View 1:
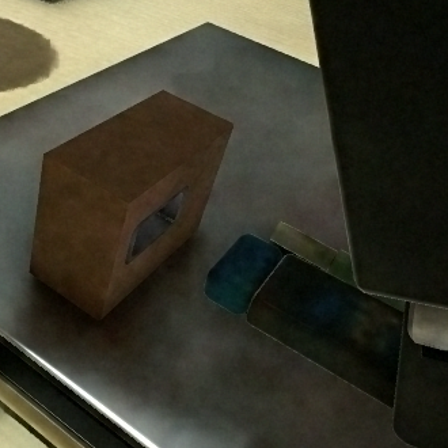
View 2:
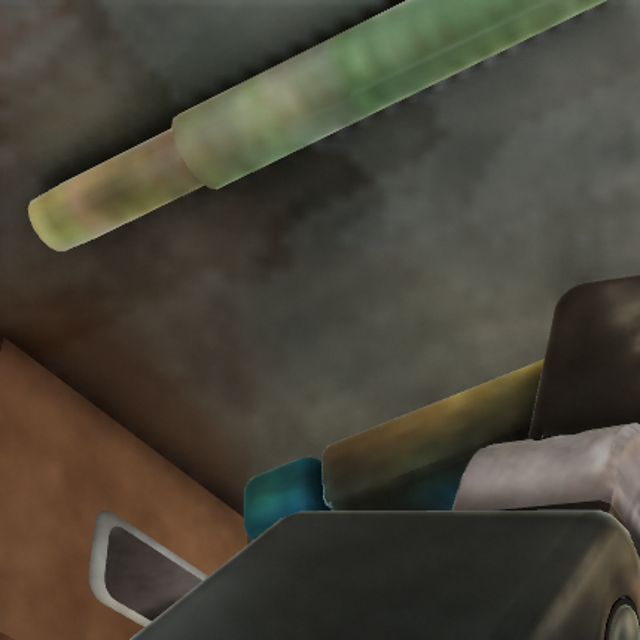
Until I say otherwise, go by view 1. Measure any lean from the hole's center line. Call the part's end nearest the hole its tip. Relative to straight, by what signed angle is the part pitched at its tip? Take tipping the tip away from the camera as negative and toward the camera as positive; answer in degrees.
-1.8°

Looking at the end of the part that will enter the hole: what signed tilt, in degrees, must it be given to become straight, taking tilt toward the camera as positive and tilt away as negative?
1.8°

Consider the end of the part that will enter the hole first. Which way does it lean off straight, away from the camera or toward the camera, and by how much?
Away from the camera, 1.8°
